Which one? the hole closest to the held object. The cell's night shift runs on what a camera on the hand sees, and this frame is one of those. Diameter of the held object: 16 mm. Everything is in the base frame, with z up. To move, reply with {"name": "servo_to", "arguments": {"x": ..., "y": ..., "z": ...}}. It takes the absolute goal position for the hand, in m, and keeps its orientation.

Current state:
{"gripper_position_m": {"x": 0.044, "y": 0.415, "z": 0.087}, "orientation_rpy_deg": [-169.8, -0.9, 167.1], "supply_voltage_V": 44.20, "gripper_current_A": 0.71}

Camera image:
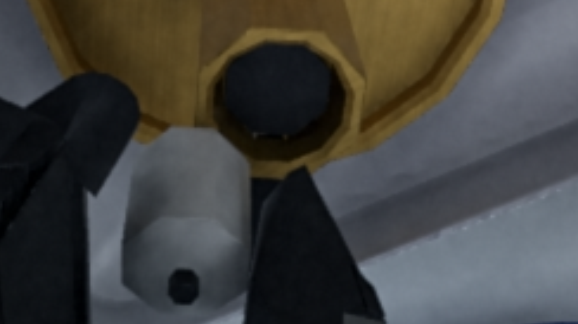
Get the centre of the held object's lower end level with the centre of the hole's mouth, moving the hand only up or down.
{"name": "servo_to", "arguments": {"x": 0.044, "y": 0.415, "z": 0.085}}
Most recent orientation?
[-169.8, -0.9, 167.1]
